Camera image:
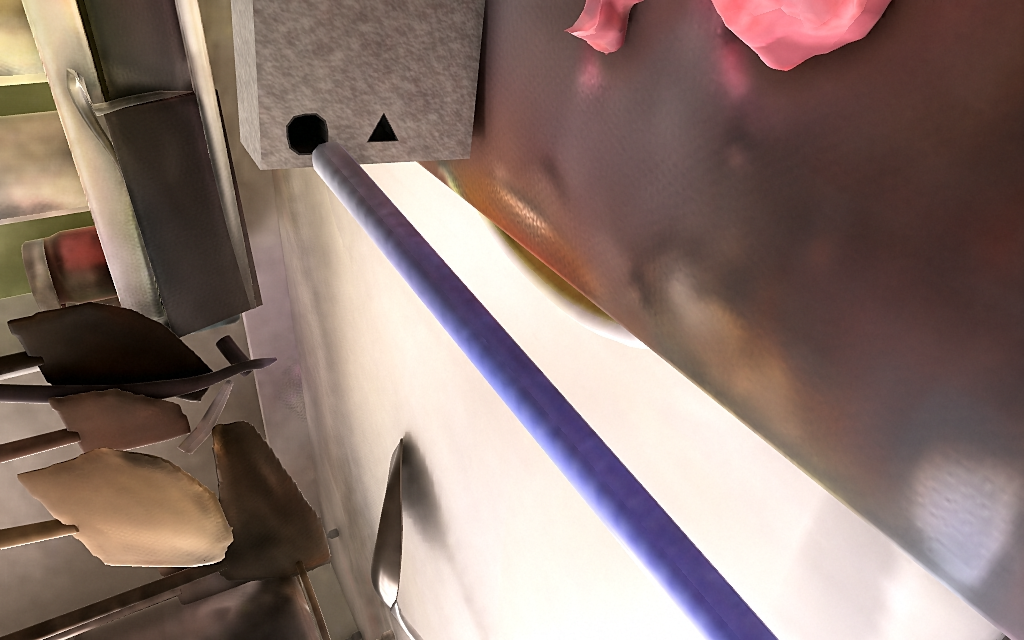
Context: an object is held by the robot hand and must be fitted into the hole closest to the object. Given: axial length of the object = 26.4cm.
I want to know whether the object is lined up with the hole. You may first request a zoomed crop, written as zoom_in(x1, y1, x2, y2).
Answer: zoom_in(290, 110, 430, 250)
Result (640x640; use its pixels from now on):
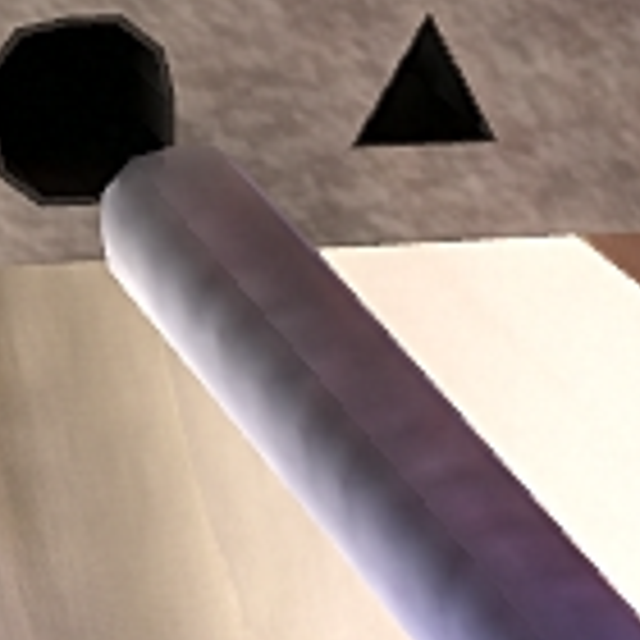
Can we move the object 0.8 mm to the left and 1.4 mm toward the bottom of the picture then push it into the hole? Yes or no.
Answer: No. That move goes the wrong way. Tilt the object's tail end 4 degrees to the left and 9 degrees toward the top of the picture, pivoting on its leading end. Shift the object 0.8 mm to the left and 1.4 mm toward the top of the picture. Then push it straight in.
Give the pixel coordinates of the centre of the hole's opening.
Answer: (81, 112)
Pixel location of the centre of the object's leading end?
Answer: (164, 203)
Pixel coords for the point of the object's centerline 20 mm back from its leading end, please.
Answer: (351, 423)
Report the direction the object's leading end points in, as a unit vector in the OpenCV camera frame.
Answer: [-0.55, -0.60, 0.59]
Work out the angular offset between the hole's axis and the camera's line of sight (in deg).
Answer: 23 degrees
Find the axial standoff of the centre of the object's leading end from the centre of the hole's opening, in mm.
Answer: 9.6 mm
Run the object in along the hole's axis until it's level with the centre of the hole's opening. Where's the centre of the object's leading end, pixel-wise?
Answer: (102, 138)
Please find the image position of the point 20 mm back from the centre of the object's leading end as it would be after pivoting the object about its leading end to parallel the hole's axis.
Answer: (312, 361)
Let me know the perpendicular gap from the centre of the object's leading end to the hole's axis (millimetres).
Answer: 1.7 mm
